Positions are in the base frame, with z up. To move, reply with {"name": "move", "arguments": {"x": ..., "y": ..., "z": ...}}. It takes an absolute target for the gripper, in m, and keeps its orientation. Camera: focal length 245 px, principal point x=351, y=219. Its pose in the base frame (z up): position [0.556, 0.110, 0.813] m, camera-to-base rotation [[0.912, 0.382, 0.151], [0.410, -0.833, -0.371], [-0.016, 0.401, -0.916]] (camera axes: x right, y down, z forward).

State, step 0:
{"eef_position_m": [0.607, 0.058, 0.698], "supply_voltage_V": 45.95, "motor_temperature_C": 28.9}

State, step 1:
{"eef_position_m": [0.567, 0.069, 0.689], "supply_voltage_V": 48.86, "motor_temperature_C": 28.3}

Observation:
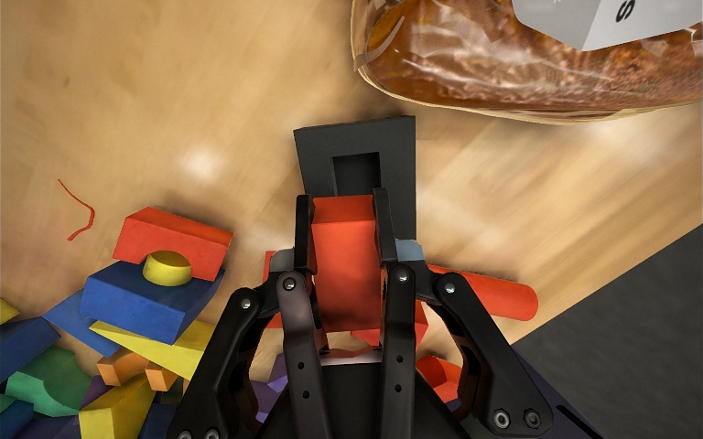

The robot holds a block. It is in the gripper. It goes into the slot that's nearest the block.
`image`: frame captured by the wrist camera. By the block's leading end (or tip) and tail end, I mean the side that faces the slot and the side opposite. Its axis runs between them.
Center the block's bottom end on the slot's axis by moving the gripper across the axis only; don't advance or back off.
{"name": "move", "arguments": {"x": 0.568, "y": 0.090, "z": 0.689}}
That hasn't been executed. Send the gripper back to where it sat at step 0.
{"name": "move", "arguments": {"x": 0.607, "y": 0.058, "z": 0.698}}
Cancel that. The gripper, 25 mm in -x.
{"name": "move", "arguments": {"x": 0.542, "y": 0.069, "z": 0.689}}
